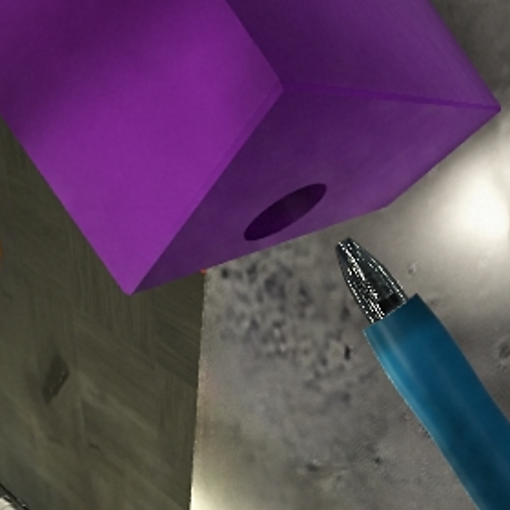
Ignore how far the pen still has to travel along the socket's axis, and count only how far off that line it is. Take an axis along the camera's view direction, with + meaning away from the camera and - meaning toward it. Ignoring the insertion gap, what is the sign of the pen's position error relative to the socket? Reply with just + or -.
+
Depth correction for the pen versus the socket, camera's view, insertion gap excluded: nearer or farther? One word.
nearer
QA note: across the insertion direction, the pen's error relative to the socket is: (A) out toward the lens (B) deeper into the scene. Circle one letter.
B
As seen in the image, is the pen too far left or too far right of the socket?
Too far right
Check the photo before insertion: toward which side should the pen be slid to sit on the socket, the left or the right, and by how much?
The left, 4 mm
